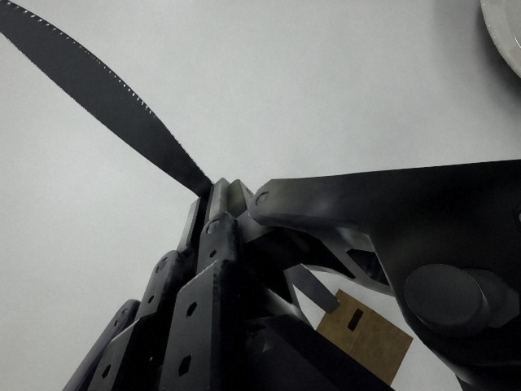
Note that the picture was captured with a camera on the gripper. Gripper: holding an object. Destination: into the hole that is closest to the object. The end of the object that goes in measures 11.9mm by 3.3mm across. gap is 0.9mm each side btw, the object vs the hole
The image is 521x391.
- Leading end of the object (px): [334, 308]
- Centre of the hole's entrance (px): [355, 319]
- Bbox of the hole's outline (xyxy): [346, 307, 363, 332]
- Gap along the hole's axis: 12 mm
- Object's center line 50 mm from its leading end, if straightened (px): [280, 274]
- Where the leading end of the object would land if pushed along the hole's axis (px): [345, 314]

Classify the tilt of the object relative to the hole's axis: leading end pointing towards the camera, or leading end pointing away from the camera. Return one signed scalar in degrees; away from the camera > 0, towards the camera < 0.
-1.9

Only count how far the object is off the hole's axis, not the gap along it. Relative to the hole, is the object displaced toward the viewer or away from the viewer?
Away from the viewer

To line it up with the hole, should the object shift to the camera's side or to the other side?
the camera's side

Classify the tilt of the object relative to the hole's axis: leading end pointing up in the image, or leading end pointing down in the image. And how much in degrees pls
Down, 7.5°

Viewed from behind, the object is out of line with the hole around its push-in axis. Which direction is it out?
Clockwise

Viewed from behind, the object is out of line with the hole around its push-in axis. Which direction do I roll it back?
Counterclockwise

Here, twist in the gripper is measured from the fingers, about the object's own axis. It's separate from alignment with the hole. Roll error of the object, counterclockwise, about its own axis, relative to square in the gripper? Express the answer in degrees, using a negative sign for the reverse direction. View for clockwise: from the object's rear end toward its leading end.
12.2
